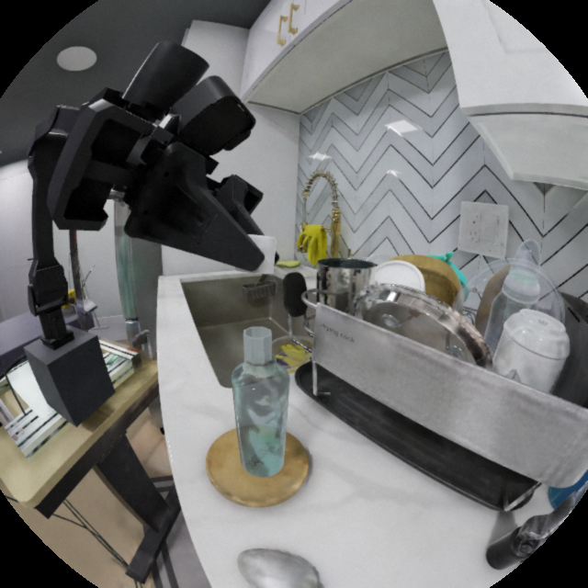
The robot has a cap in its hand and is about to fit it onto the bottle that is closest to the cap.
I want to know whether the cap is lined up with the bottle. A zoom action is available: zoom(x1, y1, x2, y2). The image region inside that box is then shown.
zoom(160, 200, 340, 380)
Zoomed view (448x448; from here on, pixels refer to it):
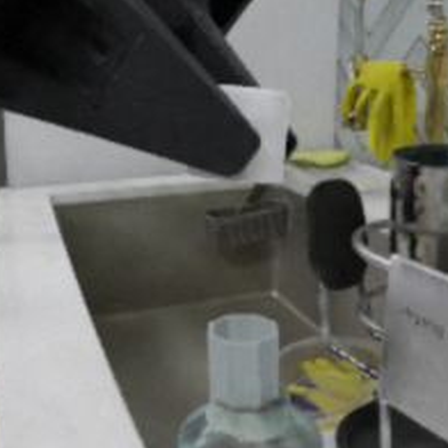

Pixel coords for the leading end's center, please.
[234, 178]

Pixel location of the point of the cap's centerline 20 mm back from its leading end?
[242, 94]

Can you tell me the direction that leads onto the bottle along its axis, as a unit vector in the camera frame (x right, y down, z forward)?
[-0.04, 0.96, 0.28]

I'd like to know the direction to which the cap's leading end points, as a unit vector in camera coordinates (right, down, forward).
[-0.11, 0.98, 0.14]

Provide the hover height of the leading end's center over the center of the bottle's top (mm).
34.4 mm

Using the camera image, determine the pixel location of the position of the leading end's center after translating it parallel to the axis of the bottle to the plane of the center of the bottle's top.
[235, 310]

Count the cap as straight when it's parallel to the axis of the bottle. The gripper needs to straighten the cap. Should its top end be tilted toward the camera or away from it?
toward

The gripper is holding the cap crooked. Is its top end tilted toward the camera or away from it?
away

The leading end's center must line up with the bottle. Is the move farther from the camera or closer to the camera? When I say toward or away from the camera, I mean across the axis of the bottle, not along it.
closer

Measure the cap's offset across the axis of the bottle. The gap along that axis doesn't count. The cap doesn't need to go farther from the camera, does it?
No, it doesn't.
